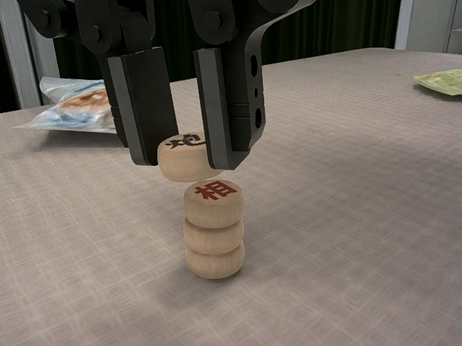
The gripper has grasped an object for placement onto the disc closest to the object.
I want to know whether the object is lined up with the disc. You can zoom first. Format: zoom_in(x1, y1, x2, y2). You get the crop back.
zoom_in(120, 140, 290, 310)
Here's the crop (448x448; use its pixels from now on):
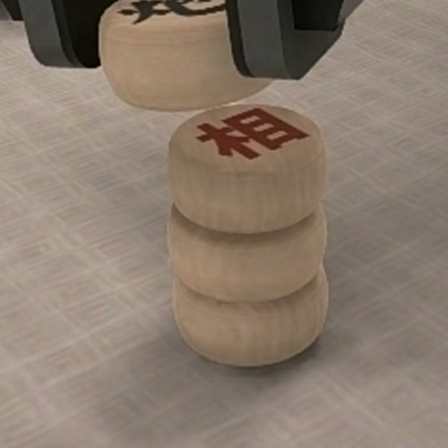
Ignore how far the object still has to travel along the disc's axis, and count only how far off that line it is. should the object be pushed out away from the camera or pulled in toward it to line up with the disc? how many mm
pushed out away from the camera, 12 mm
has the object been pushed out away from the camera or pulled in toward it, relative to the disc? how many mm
pulled in toward the camera, 12 mm
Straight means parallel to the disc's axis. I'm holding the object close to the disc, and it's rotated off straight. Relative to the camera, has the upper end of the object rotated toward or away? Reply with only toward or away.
away
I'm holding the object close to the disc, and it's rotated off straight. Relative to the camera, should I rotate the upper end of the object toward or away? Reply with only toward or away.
toward
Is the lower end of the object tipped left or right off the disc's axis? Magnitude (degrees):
right, 5°
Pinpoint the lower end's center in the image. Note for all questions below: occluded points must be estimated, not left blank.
(199, 78)
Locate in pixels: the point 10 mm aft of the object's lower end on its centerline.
(188, 8)
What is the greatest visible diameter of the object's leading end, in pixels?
176 px
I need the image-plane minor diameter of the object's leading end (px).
65 px
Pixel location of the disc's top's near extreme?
(249, 171)
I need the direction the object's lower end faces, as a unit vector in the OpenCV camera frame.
[0.11, 0.92, 0.39]
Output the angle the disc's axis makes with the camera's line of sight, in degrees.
63°
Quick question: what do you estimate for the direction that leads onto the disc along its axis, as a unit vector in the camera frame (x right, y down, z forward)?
[0.02, 0.91, 0.42]
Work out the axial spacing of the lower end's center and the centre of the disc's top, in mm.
14 mm
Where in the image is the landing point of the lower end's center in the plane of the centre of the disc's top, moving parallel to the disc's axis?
(205, 173)
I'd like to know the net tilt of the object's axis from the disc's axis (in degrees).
6°
